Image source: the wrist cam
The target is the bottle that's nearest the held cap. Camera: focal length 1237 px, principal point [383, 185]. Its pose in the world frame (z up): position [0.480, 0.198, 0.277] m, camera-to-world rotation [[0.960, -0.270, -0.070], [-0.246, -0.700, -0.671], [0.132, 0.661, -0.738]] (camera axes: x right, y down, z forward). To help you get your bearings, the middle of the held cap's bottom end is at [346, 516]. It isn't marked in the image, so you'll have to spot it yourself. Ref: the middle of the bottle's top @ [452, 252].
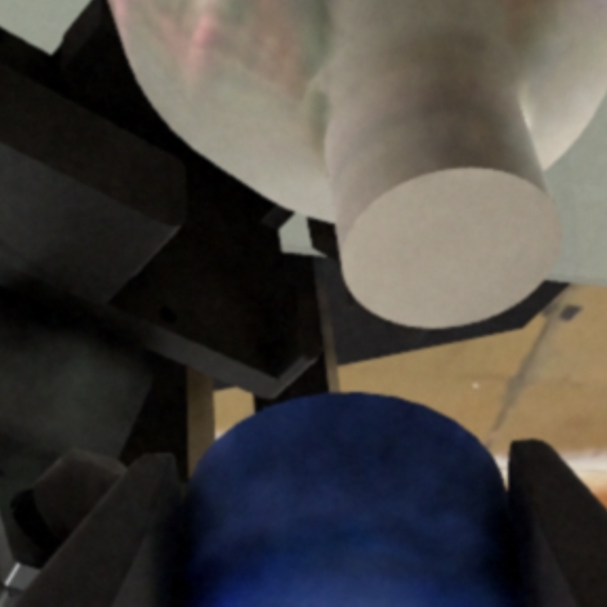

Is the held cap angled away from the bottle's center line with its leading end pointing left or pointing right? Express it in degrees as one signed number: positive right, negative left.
4
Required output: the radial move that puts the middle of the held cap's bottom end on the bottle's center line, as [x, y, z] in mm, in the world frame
[14.3, -4.8, 0.0]
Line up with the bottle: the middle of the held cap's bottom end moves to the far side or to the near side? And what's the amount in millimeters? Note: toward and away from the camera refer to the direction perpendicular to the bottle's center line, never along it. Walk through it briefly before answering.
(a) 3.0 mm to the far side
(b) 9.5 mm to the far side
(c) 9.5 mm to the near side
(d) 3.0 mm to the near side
Leading end at [346, 516], bottle at [452, 252]
Gap along the axis ≈ 31.8 mm
Pushed straight on, it lands at [313, 258]
Its miss has a component of 19.9 px to the near side
Scale that way ≈ 6.55 px/mm
Offset = 19.9 / 6.55 = 3.0 mm
=> a
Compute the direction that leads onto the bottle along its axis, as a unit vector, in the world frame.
[0.00, 0.00, -1.00]
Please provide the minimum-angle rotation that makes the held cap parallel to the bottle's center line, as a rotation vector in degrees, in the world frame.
[12, 2, 0]
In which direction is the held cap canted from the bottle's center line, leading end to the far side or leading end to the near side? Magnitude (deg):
Far side, 11°
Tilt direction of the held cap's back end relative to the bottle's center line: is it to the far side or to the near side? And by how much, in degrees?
Near side, 11°
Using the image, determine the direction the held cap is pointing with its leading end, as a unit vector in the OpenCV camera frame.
[-0.04, -0.51, 0.86]
